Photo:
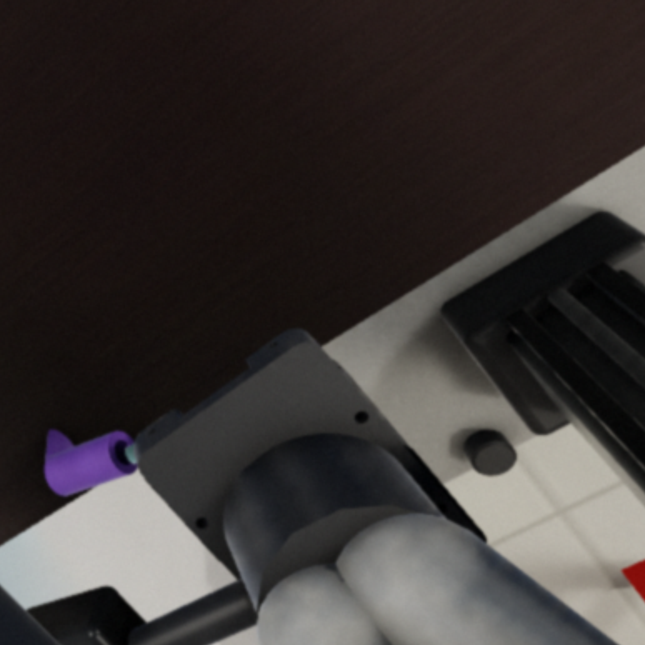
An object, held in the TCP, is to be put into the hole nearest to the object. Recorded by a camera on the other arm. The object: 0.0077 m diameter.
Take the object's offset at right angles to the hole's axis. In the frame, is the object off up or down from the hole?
down
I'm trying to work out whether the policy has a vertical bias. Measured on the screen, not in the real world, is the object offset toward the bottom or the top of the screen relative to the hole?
Bottom
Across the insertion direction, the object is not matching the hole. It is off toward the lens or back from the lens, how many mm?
Toward the lens, 2.5 mm.
